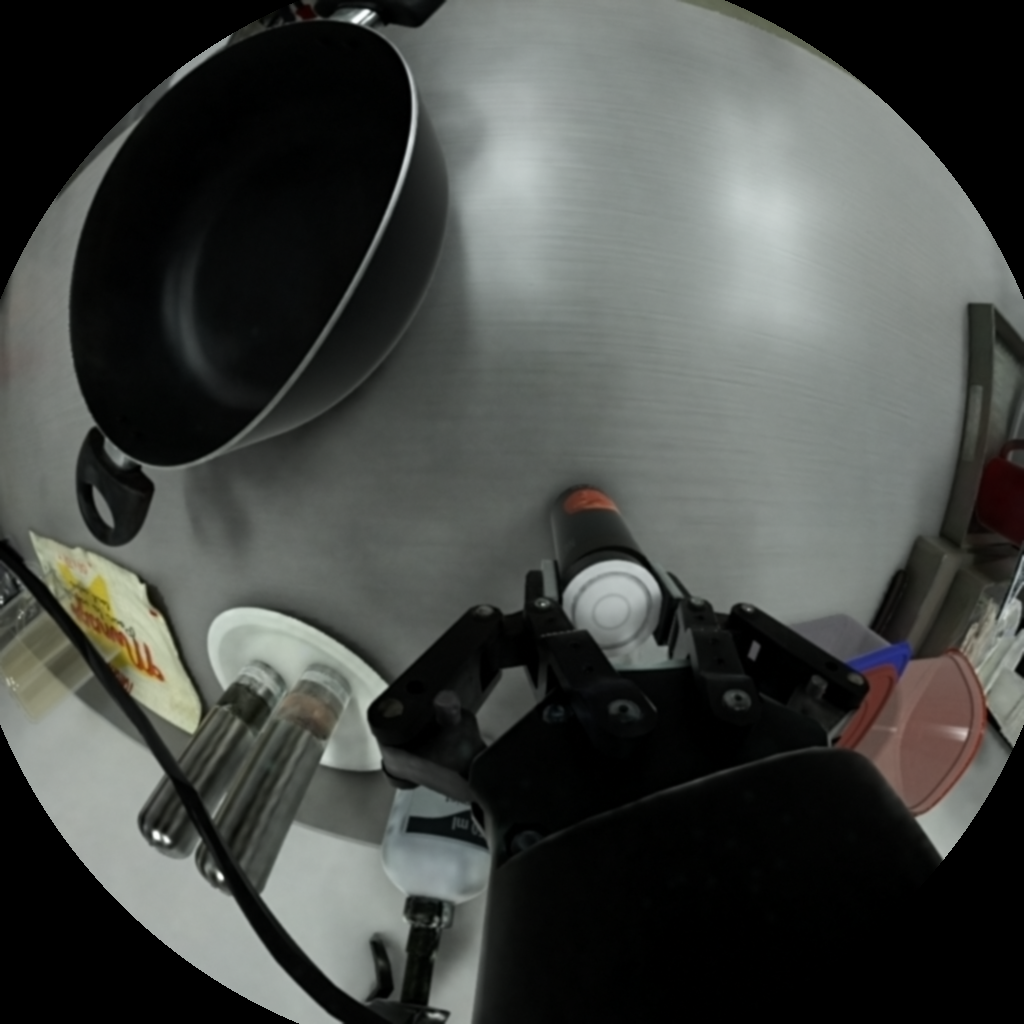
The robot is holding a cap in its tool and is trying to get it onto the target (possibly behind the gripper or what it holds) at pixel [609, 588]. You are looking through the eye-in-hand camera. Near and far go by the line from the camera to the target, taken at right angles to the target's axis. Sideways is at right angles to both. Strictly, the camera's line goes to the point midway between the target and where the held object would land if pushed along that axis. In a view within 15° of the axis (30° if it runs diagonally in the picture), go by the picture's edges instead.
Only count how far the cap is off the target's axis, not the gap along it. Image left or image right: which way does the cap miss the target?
Image left
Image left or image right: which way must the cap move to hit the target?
Image right
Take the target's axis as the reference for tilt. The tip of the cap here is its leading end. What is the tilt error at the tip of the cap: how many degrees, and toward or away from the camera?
10° away from the camera
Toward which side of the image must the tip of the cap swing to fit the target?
Right
